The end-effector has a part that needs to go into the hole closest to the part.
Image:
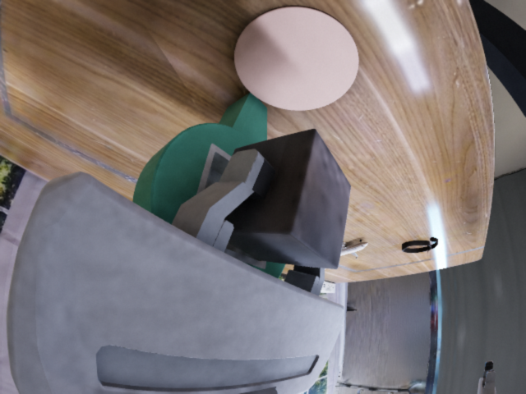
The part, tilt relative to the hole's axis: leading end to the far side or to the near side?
Far side

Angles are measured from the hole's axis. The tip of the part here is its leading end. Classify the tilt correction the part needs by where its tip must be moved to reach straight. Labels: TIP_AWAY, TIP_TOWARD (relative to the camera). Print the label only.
TIP_TOWARD

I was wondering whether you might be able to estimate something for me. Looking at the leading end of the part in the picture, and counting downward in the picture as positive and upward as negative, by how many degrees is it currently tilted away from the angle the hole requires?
-10°

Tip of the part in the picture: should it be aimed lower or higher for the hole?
lower

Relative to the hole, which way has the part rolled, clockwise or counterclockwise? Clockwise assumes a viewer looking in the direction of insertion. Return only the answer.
Clockwise

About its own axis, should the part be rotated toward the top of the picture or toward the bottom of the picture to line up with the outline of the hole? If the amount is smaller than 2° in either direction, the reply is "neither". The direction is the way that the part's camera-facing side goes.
Down

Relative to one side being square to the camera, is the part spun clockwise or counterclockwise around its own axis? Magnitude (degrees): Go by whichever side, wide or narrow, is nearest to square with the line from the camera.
Clockwise, 30°

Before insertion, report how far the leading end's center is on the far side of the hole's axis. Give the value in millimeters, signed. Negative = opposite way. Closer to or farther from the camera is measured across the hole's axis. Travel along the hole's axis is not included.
-1
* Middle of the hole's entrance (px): (238, 208)
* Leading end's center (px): (247, 207)
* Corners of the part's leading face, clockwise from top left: (234, 147), (280, 191), (260, 260), (201, 228)
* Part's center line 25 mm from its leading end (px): (280, 205)
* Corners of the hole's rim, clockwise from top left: (215, 151), (270, 189), (262, 261), (193, 235)
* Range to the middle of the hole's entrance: 15.7 cm
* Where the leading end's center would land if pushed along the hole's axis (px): (238, 209)
